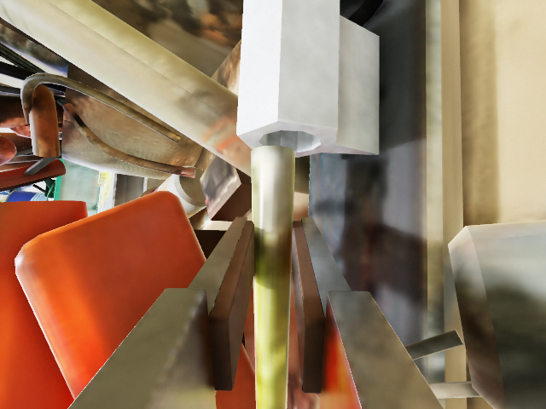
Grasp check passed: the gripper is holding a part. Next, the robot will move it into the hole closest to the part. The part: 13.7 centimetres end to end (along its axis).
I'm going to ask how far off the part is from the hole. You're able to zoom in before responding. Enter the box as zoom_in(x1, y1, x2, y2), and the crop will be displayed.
zoom_in(150, 100, 400, 350)
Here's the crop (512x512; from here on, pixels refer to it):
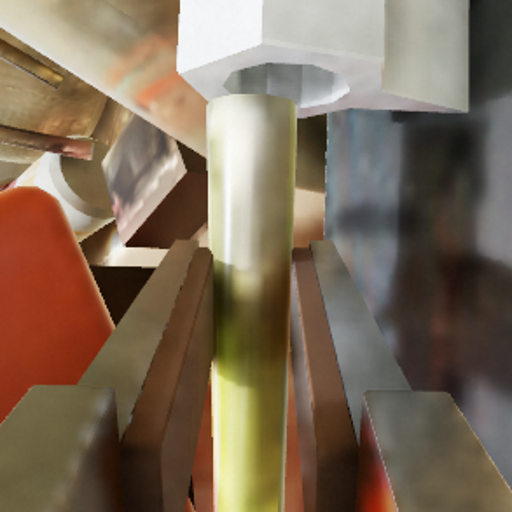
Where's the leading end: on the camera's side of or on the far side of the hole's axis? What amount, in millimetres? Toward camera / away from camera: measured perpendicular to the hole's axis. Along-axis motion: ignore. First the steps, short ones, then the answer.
Leading end at (252,106), hole at (285,88)
Gap along the axis ≈ 2.2 mm
Pushed straight in, it lands at (252,92)
Its miss has a component of 5.6 px away from the camera
Scale that way ≈ 2.12 px/mm
Offset = 5.6 / 2.12 = 2.6 mm
=> 2.6 mm to the far side
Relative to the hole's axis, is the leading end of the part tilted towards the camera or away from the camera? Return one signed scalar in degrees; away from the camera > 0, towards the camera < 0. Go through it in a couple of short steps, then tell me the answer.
If it were straight, the part would be seen about 73° from end-on
It's seen about 77° from end-on
Its rear end leans 77 - 73 = 4° away from the camera, so its leading end points towards the camera
=> -4
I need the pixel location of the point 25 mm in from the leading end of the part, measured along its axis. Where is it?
(250,263)
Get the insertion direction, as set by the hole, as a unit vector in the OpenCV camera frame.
[0.04, -0.99, 0.09]
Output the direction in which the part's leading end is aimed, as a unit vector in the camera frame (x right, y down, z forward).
[0.01, -1.00, 0.03]
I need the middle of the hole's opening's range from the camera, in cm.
8.2 cm
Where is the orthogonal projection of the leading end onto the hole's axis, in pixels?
(285,102)
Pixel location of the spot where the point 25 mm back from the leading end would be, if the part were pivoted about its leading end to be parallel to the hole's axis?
(245,264)
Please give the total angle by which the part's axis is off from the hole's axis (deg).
4
